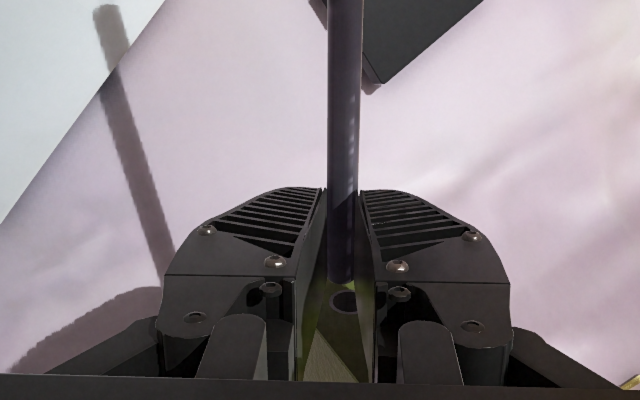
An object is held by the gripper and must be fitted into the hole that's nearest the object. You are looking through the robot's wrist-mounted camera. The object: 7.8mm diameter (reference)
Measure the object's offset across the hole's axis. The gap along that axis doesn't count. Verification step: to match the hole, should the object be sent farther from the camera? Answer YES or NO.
NO

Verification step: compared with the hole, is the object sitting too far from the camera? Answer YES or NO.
YES

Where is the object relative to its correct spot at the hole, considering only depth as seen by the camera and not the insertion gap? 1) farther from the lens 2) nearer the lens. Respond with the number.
1

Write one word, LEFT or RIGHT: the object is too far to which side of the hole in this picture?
LEFT

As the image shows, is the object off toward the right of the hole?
No

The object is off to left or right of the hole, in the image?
Left
